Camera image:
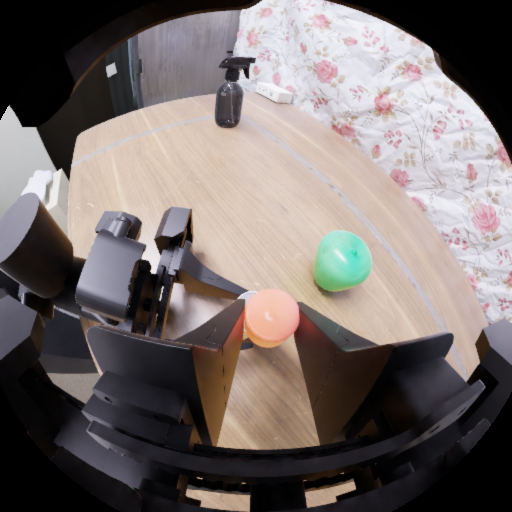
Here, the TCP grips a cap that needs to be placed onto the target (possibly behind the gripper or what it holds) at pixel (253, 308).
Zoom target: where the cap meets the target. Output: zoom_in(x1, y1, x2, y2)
zoom_in(210, 250, 350, 390)
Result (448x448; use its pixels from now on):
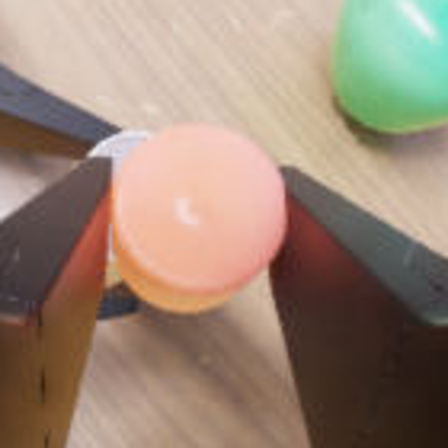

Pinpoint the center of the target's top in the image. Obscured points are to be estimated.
(139, 188)

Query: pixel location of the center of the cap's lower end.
(186, 239)

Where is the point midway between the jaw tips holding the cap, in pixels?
(176, 189)

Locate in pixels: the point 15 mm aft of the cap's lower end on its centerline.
(194, 220)

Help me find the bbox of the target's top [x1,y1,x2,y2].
[78, 131, 198, 247]

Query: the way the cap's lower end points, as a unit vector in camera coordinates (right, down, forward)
[-0.03, 0.53, 0.85]

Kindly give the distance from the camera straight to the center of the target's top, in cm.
13.0 cm

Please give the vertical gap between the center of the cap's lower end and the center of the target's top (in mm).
10.1

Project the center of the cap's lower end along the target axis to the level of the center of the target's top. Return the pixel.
(174, 247)

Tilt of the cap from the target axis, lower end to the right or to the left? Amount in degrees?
8° right

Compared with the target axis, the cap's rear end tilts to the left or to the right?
Left

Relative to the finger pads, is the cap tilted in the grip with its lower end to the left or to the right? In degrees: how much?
1° right

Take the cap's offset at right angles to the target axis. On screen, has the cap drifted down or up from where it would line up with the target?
Down

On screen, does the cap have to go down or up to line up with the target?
Up
